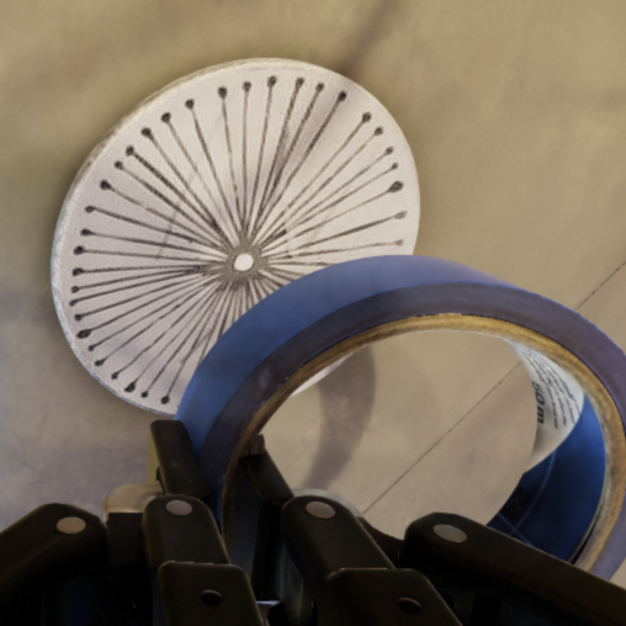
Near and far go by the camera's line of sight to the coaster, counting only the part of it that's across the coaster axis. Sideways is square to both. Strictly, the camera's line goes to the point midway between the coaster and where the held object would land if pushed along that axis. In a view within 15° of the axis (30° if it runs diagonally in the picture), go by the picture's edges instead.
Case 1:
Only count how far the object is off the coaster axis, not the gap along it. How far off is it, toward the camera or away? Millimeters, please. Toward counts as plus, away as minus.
-29.9 mm

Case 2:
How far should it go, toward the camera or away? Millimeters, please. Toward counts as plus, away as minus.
+29.9 mm

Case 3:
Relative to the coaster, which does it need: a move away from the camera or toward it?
toward

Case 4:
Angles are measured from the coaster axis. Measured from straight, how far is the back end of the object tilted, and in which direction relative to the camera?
15°, toward the camera
